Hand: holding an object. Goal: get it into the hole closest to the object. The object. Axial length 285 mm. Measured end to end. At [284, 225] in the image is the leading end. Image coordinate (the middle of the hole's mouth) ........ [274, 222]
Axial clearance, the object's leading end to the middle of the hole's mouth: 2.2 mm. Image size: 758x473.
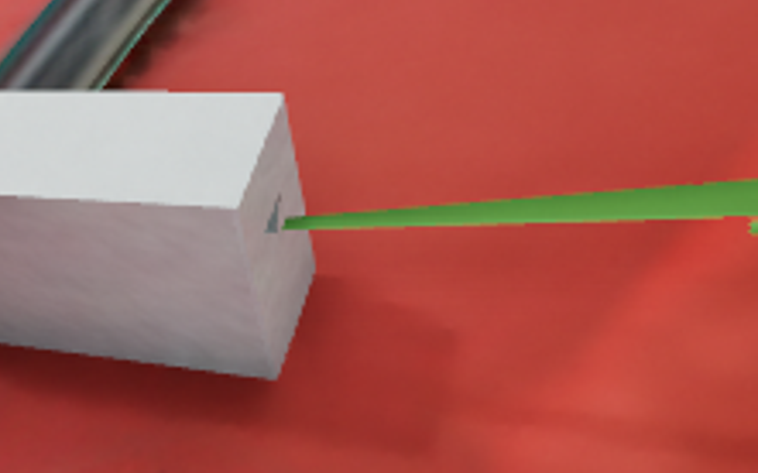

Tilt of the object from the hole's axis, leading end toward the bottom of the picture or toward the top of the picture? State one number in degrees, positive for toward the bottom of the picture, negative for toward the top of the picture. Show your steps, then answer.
Leading end at [284, 225]
30 mm back along its center line: [599, 209]
If it were straight, that would be at [601, 244]
The difference has a component of 34.4 px toward the top of the picture
At about 10.79 px/mm, that's 34.4 / 10.79 = 3.2 mm
Its rear end leans asin(3.2 / 30) = 6° that way, so its leading end points toward the bottom of the picture
=> 6

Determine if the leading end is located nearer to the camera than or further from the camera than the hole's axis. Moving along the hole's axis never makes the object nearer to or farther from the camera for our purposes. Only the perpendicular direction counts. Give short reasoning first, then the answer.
Leading end at [284, 225], hole at [274, 222]
Gap along the axis ≈ 2.2 mm
Pushed straight in, it lands at [264, 224]
Its miss has a component of 10.0 px nearer to the camera
Scale that way ≈ 2.75 px/mm
Offset = 10.0 / 2.75 = 3.6 mm
=> Nearer
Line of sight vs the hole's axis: 73 degrees
